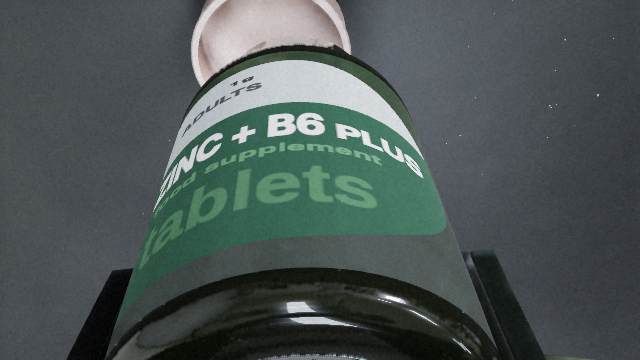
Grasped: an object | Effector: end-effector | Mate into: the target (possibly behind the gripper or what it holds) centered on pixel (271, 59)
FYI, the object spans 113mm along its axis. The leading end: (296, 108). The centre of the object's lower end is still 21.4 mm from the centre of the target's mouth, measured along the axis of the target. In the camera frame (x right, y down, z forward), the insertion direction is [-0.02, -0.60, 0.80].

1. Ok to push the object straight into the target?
No. Tilt the object's rear end 3° away from the viewer, pivoting on its leading end. Move the object 8.9 mm to the left and 5.9 mm toward the viewer. Then guide it straight in.
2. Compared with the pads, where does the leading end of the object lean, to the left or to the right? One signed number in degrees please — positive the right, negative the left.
-1
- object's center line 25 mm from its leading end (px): (297, 149)
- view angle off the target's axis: 25°
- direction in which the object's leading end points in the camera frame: [-0.04, -0.56, 0.83]
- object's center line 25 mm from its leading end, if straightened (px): (296, 153)
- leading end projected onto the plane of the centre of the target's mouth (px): (297, 77)
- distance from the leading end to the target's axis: 10.7 mm
